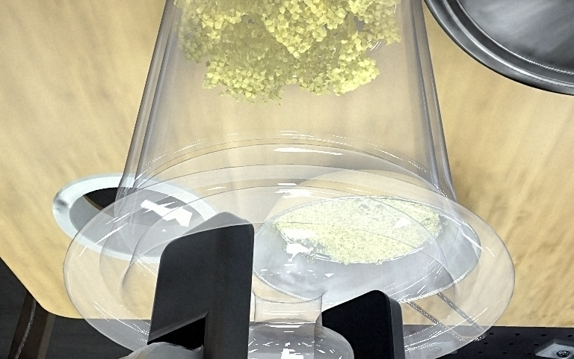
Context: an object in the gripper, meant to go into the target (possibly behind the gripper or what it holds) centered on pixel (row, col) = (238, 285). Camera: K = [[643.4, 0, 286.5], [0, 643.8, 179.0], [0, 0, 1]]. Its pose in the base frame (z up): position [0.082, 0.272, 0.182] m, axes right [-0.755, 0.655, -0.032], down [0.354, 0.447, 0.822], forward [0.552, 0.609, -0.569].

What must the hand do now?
Shift the object 1 mm left and 18 mm away from the camera. Then guide it straight in.
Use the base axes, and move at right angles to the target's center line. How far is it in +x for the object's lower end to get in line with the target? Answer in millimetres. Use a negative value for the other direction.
12
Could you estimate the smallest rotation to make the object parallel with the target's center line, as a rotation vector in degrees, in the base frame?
[0, 1, 0]
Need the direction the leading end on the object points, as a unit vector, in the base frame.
[0.02, 0.00, -1.00]
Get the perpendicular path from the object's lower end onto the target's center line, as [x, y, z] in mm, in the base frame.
[12.3, 12.5, 0.0]
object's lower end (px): x=289, y=245
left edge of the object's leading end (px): x=120, y=241
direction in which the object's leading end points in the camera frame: [0.01, -0.81, 0.58]
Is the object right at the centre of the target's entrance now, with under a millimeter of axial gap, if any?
no
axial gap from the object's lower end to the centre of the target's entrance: 12 mm
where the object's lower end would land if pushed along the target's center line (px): x=290, y=201
